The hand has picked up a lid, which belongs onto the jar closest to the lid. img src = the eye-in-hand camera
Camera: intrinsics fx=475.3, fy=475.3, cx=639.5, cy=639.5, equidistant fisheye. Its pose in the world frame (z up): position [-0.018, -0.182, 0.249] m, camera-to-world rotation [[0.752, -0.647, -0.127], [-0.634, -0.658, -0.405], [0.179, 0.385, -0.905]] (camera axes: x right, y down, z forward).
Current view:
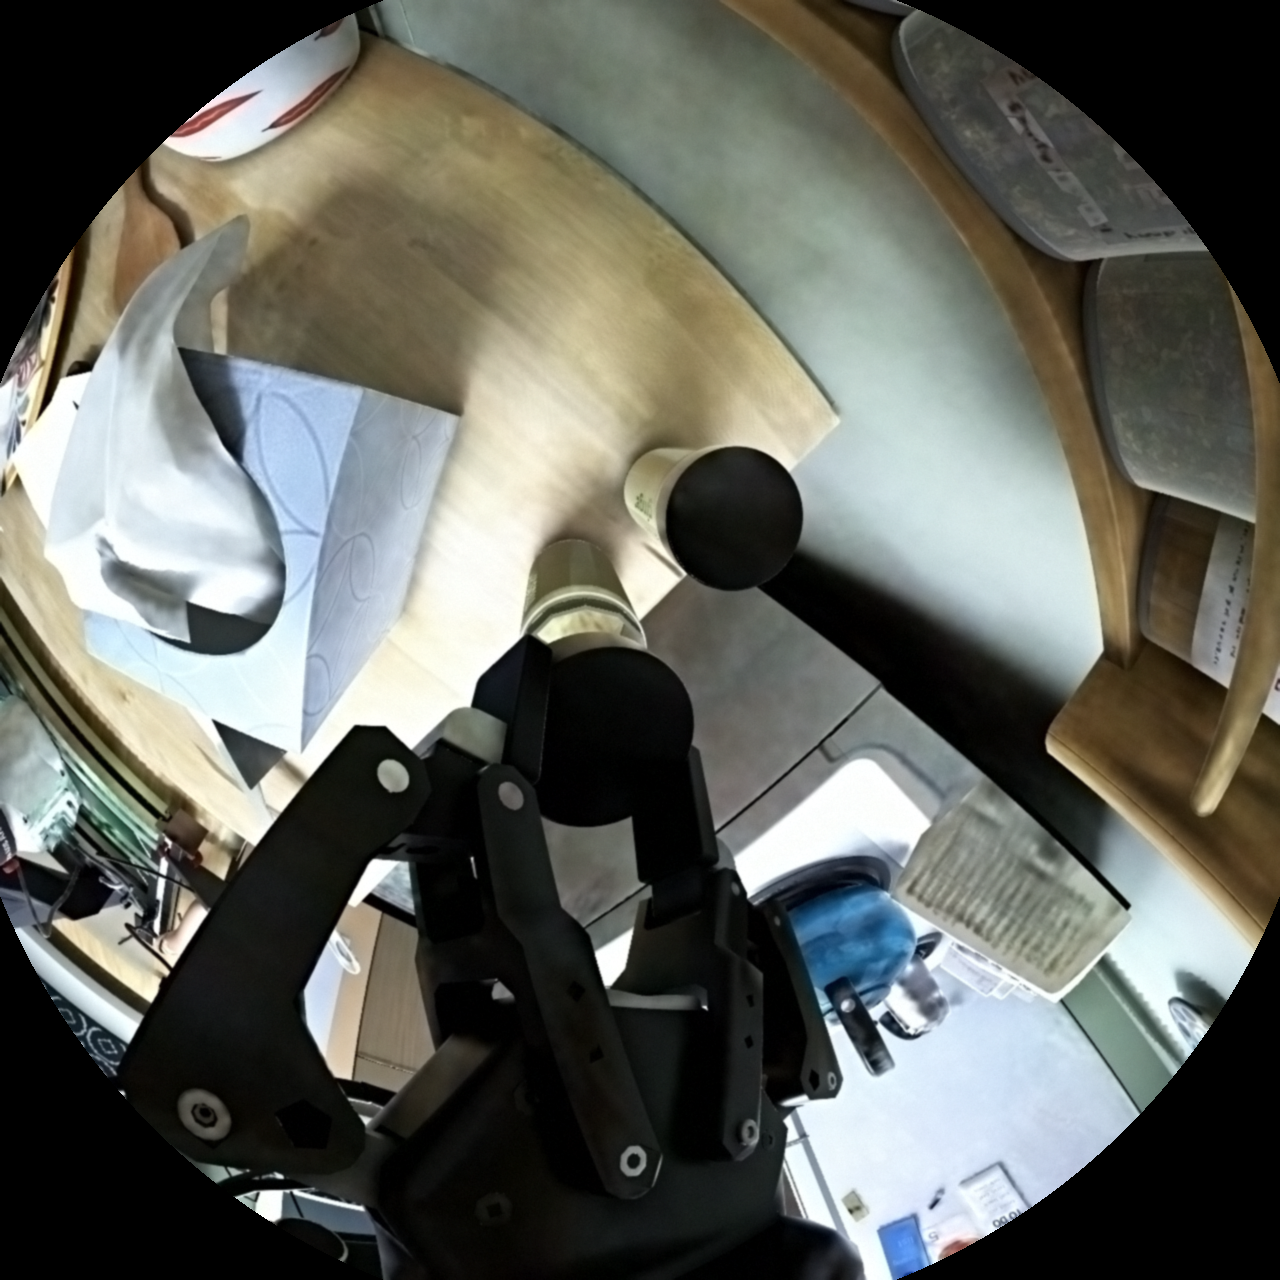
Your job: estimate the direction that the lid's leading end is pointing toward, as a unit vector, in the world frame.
[-0.25, 0.07, -0.97]

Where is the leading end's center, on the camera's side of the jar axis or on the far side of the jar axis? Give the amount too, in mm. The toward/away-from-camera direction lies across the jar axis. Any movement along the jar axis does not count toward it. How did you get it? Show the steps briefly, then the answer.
Leading end at x=588, y=723, jar at x=585, y=668
Gap along the axis ≈ 37.9 mm
Pushed straight on, it lands at x=579, y=662
Its miss has a component of 6.5 px towards the camera
Scale that way ≈ 2.67 px/mm
Offset = 6.5 / 2.67 = 2.4 mm
Answer: 2.4 mm to the camera's side

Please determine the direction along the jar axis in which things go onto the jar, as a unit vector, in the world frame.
[0.00, 0.00, -1.00]

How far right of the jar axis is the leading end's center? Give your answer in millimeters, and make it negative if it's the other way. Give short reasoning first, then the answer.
Leading end at x=588, y=723, jar at x=585, y=668
Gap along the axis ≈ 37.9 mm
Pushed straight on, it lands at x=579, y=662
Its miss has a component of 5.0 px left
Scale that way ≈ 2.96 px/mm
Offset = 5.0 / 2.96 = 1.7 mm
Answer: -1.7

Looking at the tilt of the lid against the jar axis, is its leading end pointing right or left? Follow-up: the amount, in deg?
14° left

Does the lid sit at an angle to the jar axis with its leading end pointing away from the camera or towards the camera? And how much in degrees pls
5° away

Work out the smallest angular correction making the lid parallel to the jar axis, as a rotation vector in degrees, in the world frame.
[-4, -15, 0]
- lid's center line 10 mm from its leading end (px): x=601, y=739
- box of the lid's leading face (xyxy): [494, 631, 673, 802]
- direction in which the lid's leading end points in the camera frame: [-0.41, -0.26, 0.88]
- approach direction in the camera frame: [-0.18, -0.39, 0.91]
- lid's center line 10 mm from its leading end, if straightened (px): x=592, y=745
